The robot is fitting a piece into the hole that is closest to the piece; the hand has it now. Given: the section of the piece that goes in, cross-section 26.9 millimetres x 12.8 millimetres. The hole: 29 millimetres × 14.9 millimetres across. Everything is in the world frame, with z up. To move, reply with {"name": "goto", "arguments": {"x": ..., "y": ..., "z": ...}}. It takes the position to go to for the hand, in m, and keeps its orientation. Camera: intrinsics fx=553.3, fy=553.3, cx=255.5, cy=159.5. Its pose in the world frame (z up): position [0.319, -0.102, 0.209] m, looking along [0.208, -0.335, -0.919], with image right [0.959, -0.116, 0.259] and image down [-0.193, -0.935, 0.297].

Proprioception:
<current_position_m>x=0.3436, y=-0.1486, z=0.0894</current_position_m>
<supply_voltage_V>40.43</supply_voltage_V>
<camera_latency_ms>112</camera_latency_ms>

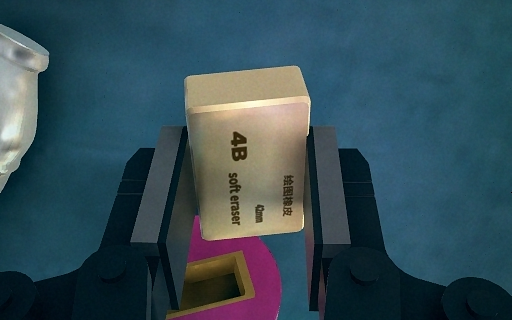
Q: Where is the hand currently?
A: x=0.3436, y=-0.1486, z=0.0894
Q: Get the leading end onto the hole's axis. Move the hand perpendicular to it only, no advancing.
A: {"name": "goto", "arguments": {"x": 0.3292, "y": -0.1448, "z": 0.0838}}
